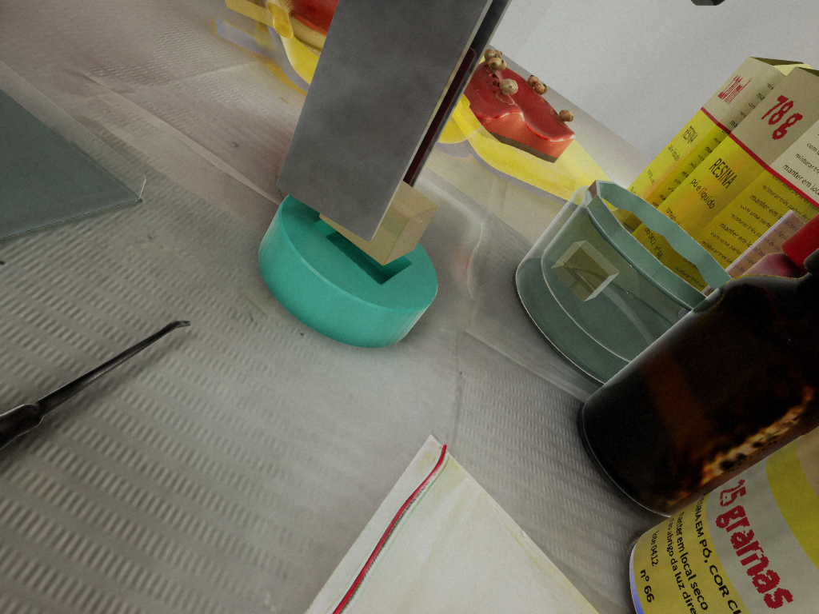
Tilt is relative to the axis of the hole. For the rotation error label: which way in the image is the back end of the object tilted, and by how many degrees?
Left, 6°
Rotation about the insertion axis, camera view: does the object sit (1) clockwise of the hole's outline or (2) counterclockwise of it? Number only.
1
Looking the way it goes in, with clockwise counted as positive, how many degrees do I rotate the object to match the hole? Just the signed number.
-2
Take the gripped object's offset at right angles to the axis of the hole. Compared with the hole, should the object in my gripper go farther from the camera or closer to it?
It should go farther from the camera.
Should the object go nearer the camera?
No
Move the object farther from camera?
Yes
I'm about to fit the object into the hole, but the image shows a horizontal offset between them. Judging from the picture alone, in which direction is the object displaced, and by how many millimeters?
Left, 0.7 mm.
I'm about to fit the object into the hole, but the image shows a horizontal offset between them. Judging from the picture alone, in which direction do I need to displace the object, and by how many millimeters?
Right, 0.7 mm.
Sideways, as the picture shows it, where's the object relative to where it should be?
Too far left
